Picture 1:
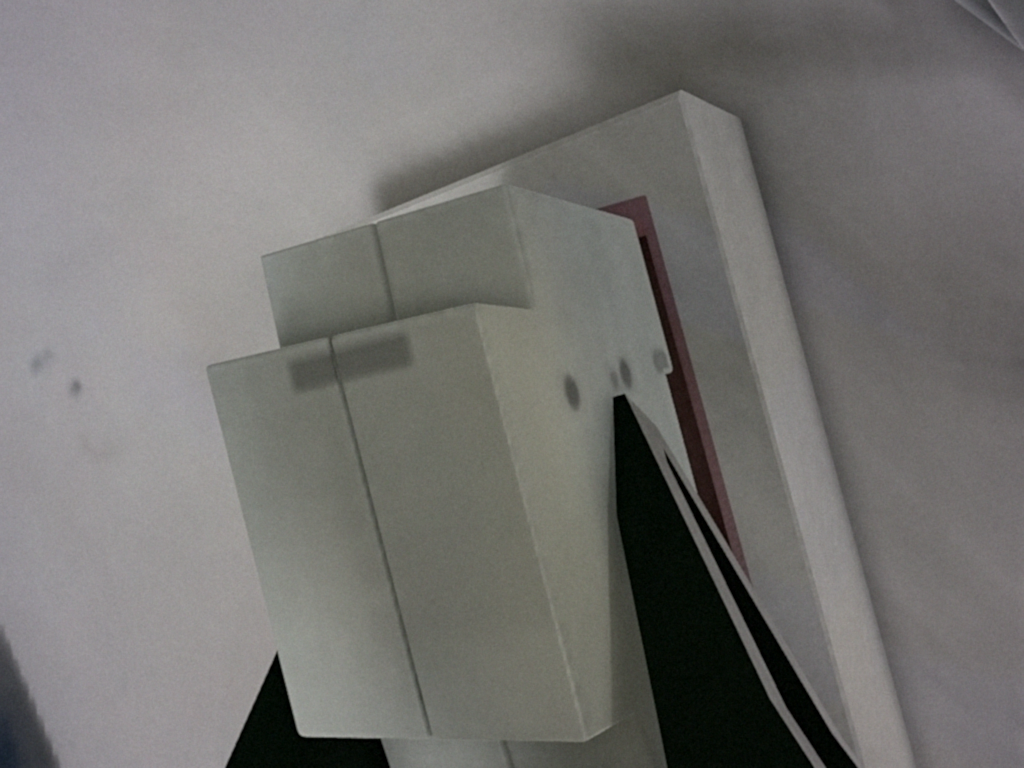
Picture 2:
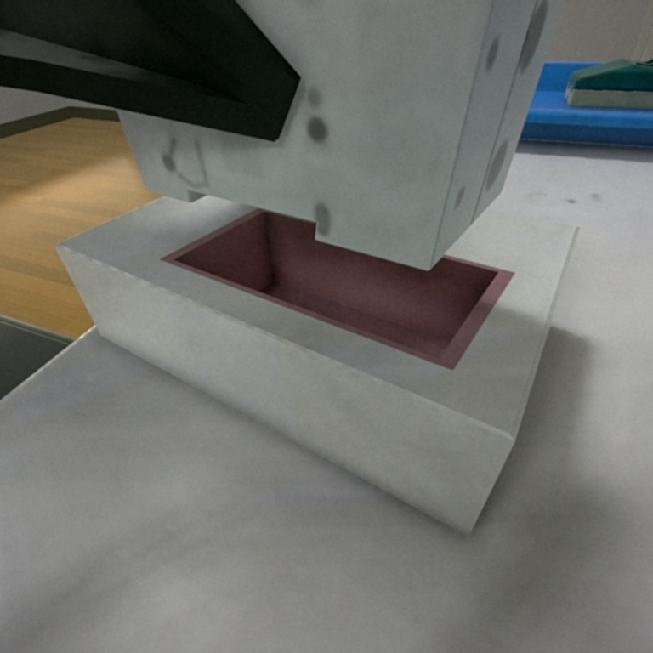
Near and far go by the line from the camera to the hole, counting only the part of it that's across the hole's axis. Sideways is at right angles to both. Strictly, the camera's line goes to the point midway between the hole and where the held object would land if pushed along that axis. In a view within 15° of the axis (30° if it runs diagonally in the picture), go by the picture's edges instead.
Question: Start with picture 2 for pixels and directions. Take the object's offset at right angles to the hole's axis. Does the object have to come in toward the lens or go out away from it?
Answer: out

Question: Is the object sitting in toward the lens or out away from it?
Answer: in

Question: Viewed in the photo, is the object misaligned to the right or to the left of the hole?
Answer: Left
